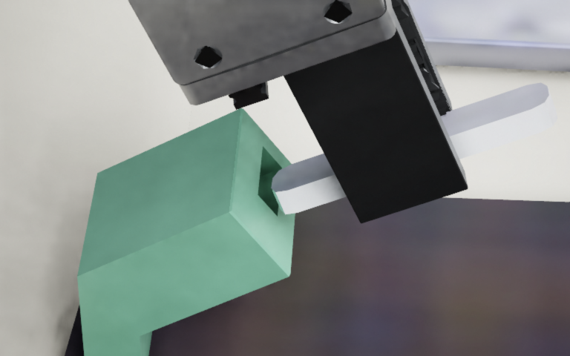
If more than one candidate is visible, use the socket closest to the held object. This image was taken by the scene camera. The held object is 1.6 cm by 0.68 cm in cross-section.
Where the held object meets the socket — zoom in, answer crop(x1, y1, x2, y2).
crop(190, 130, 370, 310)
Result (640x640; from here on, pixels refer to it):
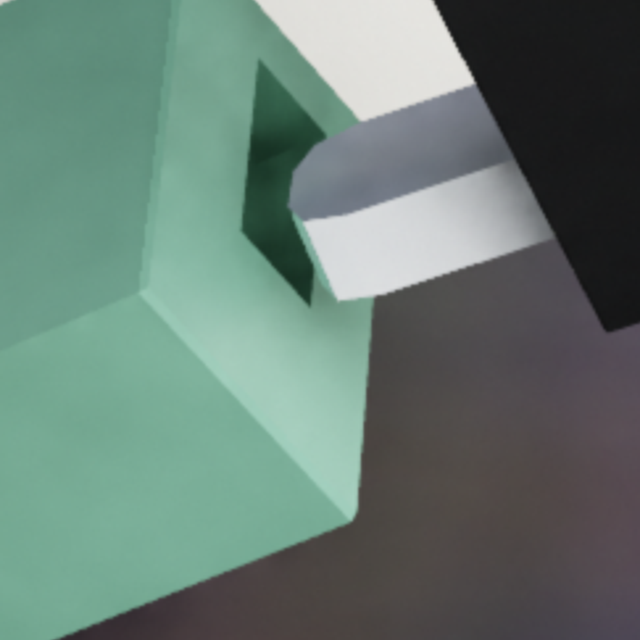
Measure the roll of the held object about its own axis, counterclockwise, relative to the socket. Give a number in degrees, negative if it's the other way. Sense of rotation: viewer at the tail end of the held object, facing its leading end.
-17
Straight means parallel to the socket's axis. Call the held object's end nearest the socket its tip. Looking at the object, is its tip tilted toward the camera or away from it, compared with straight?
toward
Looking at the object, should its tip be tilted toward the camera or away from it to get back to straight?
away
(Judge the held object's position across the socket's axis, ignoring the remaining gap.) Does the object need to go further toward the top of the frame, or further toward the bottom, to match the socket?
Further toward the top
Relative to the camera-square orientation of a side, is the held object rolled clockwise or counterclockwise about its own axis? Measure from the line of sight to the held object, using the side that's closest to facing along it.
Counterclockwise
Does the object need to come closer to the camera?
No.
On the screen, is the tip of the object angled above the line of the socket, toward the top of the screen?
Yes
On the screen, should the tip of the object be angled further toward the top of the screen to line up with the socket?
No
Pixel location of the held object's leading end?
[307, 228]
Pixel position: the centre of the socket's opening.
[284, 181]
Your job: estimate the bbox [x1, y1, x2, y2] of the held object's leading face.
[284, 151, 330, 306]
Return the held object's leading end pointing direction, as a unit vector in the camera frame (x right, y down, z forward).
[-0.93, 0.31, 0.21]
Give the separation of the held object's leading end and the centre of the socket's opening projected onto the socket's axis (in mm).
2.8
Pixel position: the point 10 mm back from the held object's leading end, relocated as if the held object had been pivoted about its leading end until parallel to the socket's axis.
[422, 179]
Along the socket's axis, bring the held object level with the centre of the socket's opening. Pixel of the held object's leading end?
[275, 241]
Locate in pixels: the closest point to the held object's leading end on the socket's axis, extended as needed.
[315, 168]
